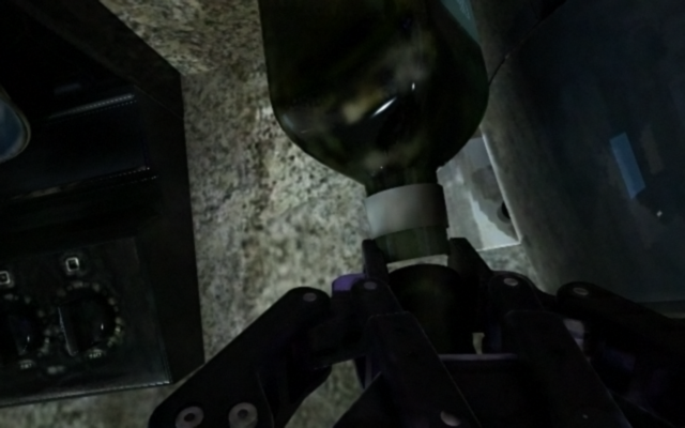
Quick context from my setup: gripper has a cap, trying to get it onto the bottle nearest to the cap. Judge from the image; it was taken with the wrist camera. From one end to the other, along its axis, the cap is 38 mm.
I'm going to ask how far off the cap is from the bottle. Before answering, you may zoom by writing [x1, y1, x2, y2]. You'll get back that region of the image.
[340, 220, 480, 360]
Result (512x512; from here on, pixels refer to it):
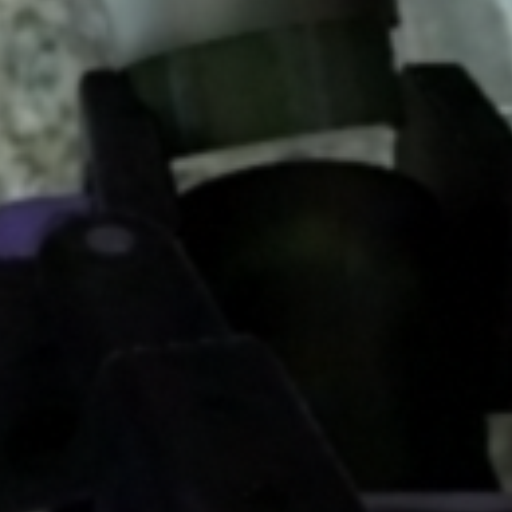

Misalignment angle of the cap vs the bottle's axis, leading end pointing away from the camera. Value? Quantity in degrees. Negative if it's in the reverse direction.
27

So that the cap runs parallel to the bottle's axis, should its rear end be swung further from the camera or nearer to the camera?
Further

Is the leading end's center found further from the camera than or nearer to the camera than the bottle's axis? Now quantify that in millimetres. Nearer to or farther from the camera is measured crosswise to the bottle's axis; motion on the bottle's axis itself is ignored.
Hard to tell from this view: somewhere between 20.0 mm nearer and 10.0 mm further. I'd look again from closer, or from another side.

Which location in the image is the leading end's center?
(291, 234)

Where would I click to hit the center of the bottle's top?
(276, 147)

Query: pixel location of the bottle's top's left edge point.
(147, 170)

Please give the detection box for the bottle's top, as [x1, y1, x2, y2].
[147, 123, 408, 170]

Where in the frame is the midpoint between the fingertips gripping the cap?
(267, 139)

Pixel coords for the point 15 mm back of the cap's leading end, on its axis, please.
(311, 372)

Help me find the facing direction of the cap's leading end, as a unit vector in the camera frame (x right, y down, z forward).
[-0.02, -0.79, 0.61]

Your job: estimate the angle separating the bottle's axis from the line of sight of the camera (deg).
87

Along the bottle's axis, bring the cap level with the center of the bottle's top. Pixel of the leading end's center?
(274, 148)

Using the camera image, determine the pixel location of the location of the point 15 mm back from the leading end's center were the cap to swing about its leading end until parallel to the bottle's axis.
(320, 382)

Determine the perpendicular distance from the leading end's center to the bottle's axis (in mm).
0.3
